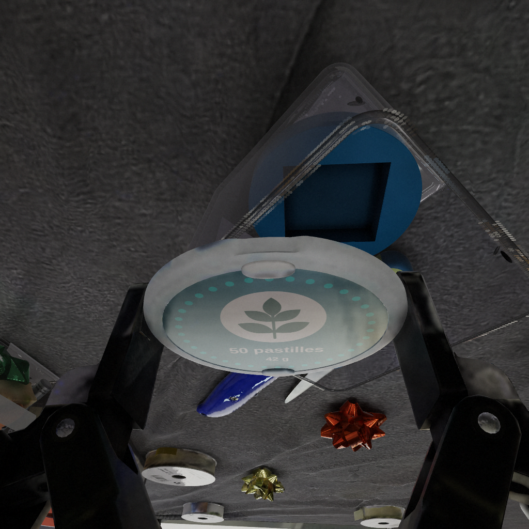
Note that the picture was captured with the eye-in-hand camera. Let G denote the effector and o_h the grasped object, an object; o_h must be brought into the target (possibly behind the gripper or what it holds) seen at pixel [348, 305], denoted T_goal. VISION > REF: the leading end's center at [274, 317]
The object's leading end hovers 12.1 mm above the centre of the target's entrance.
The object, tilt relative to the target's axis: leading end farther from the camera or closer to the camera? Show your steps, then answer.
If it were straight, the object would be seen about 53° from end-on
It's seen about 61° from end-on
Its tail end leans 61 - 53 = 8° farther from the camera, so its leading end points closer to the camera
So: closer
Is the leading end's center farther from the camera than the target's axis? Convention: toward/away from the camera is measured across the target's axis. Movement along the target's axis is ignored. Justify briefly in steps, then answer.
Leading end at [274, 317], target at [348, 305]
Gap along the axis ≈ 12.1 mm
Pushed straight in, it lands at [275, 287]
Its miss has a component of 22.5 px closer to the camera
Scale that way ≈ 1.89 px/mm
Offset = 22.5 / 1.89 = 11.9 mm
So: no
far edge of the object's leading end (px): [286, 364]
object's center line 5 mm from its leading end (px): [274, 331]
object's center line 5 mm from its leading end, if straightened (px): [273, 330]
